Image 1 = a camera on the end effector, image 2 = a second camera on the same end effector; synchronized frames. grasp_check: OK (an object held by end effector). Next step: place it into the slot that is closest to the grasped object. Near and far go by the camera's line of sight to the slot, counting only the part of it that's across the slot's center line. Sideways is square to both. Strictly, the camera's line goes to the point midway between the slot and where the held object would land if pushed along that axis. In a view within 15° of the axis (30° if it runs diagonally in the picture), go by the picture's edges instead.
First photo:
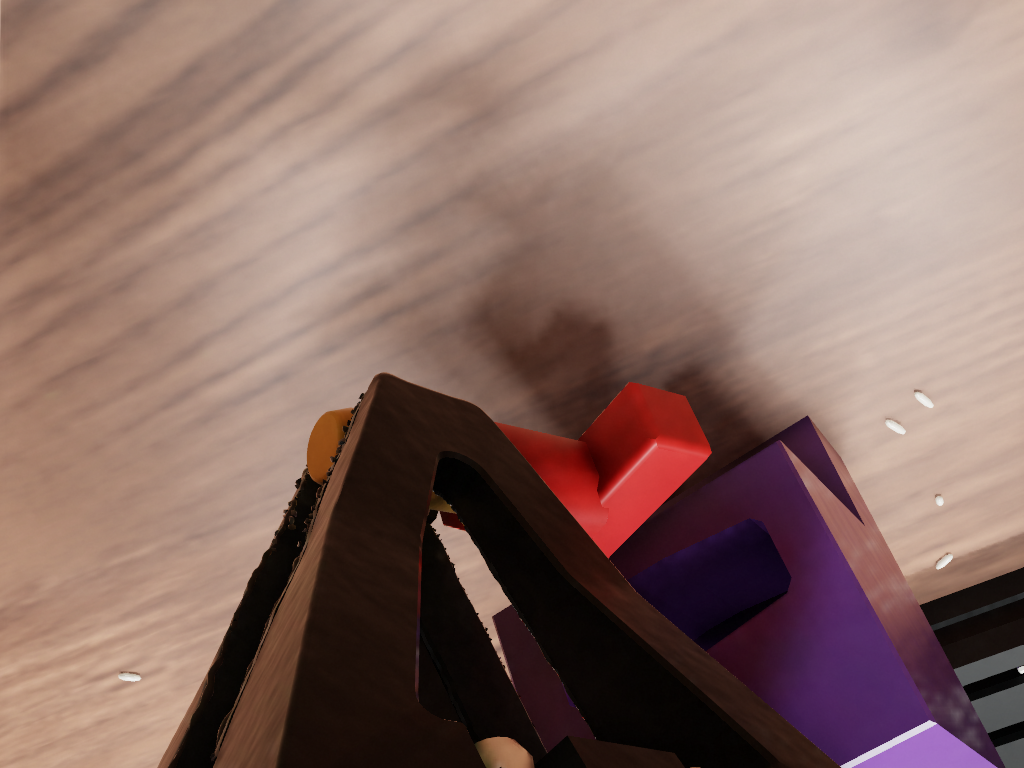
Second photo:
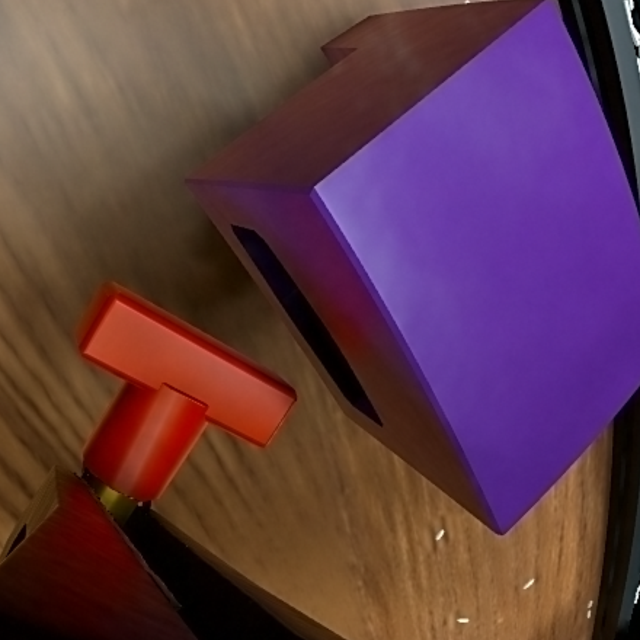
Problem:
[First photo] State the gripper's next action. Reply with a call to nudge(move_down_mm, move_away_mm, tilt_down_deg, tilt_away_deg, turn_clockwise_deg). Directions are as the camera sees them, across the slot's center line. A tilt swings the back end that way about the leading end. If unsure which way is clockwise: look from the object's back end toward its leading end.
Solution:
nudge(10.6, -8.1, -18, -12, 0)
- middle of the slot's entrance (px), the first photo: [664, 614]
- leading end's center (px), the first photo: [625, 503]
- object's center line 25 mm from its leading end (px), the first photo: [488, 477]
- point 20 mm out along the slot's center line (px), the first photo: [600, 576]
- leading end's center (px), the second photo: [206, 336]
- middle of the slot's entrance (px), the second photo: [311, 329]
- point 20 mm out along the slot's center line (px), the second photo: [211, 411]
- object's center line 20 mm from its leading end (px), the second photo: [145, 434]
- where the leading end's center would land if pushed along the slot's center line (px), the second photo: [264, 289]
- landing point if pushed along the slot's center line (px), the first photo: [663, 531]
